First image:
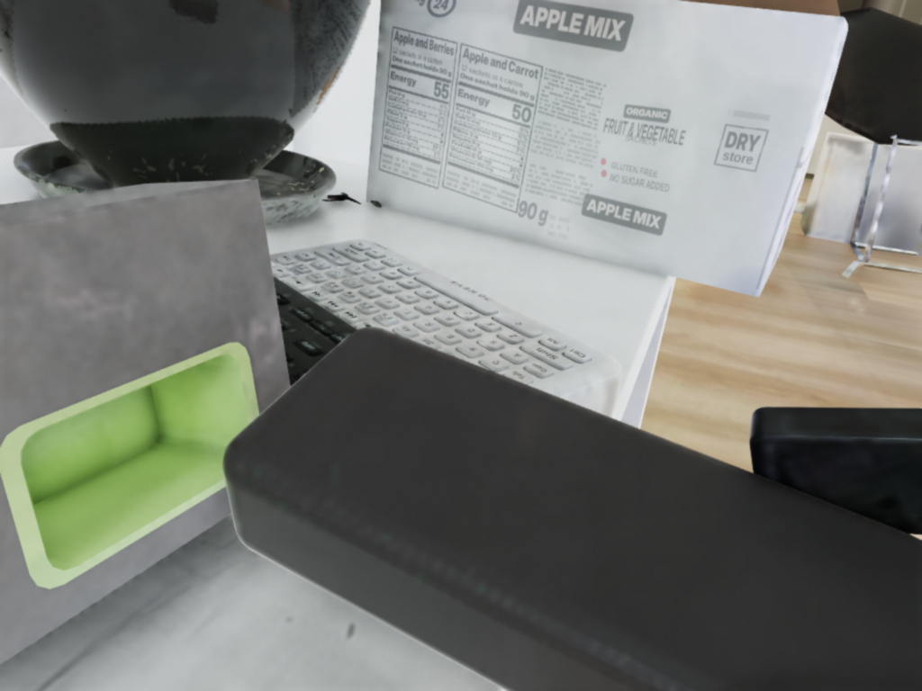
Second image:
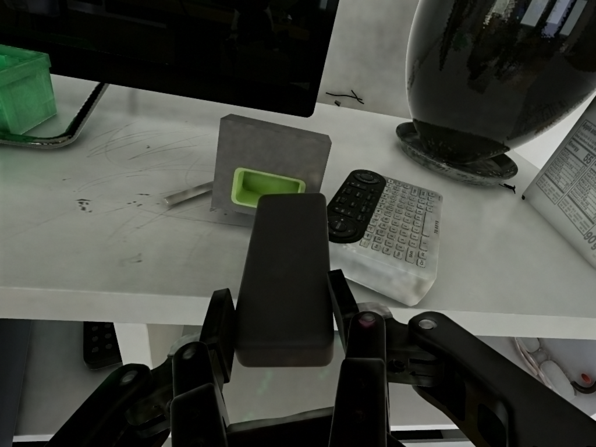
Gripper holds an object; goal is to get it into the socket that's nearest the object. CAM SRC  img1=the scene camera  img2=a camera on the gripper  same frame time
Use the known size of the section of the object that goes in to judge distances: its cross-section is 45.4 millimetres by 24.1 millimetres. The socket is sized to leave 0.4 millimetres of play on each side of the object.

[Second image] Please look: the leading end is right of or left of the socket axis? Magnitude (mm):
19.3 mm right

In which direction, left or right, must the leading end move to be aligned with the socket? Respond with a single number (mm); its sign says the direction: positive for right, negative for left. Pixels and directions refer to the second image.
-19.3

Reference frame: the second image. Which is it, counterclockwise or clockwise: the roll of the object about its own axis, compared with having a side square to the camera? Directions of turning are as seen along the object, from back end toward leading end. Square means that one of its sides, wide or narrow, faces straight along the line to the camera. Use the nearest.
counterclockwise

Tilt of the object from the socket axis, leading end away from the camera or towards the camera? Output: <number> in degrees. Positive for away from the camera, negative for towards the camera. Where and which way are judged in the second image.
-17

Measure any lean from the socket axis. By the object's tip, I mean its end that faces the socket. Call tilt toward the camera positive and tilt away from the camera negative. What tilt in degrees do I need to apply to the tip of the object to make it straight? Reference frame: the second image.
-17°

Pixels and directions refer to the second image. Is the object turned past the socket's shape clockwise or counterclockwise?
counterclockwise

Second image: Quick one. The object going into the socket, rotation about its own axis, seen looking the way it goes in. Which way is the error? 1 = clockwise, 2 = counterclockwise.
2

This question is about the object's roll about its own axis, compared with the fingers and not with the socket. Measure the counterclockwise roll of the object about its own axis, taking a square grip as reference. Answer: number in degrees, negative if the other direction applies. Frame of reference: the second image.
-3

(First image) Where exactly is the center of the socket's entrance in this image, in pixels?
[154, 451]

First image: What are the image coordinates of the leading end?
[297, 420]

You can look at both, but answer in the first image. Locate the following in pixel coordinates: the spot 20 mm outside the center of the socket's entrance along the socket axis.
[234, 468]

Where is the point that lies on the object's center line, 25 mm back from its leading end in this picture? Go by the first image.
[408, 472]

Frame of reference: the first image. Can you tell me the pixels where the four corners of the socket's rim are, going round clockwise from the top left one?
[14, 439], [235, 348], [255, 460], [53, 580]

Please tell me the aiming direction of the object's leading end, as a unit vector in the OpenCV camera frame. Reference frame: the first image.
[-0.88, -0.34, 0.34]

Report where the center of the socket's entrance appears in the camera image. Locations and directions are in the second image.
[268, 192]

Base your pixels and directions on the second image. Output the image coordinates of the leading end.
[293, 204]

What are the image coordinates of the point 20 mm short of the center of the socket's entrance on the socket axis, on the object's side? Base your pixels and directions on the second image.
[265, 201]

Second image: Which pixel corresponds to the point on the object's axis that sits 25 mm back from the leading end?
[291, 229]

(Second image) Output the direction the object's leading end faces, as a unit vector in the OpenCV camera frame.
[0.03, -0.66, 0.75]

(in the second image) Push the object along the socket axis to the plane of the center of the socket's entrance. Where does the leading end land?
[293, 196]

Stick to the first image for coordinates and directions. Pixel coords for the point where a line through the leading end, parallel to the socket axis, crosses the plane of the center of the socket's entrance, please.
[232, 410]

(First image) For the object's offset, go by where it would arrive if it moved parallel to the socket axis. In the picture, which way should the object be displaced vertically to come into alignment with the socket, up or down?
Down
